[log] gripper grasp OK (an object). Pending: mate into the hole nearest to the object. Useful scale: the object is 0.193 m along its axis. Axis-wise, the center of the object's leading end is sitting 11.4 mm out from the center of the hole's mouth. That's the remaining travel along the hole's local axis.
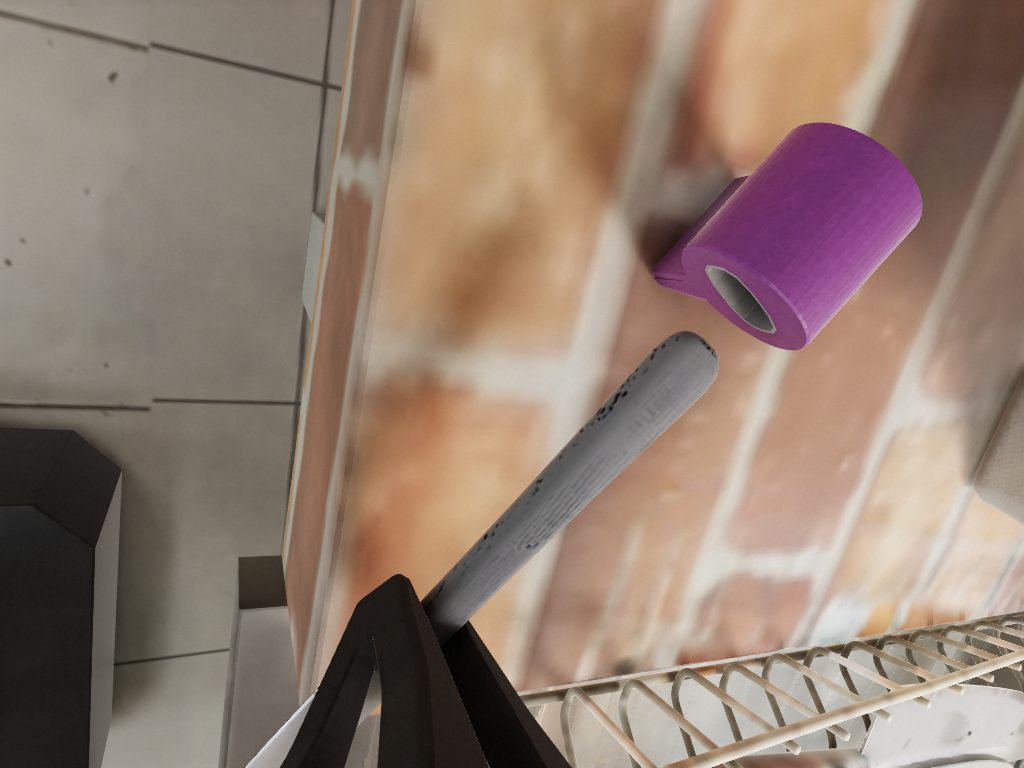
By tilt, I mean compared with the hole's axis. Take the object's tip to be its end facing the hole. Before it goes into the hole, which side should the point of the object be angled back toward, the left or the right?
It should be angled back toward the left.
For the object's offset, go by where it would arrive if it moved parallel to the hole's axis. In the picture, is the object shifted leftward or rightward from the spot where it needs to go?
It's shifted rightward.
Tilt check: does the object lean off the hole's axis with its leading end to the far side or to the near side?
near side
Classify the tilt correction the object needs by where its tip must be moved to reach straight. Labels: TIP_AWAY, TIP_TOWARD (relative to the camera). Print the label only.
TIP_AWAY
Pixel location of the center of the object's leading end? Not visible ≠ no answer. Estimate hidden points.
(706,343)
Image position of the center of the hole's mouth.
(740,300)
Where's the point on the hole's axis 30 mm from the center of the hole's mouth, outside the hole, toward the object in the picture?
(643,406)
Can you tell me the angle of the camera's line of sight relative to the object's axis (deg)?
82.4°
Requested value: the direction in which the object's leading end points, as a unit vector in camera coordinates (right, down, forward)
[0.68, -0.72, -0.12]
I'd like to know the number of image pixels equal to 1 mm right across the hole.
4.9
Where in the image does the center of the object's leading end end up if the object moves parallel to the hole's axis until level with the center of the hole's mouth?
(743,302)
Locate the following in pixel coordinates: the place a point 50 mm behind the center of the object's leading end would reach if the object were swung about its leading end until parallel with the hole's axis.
(544,521)
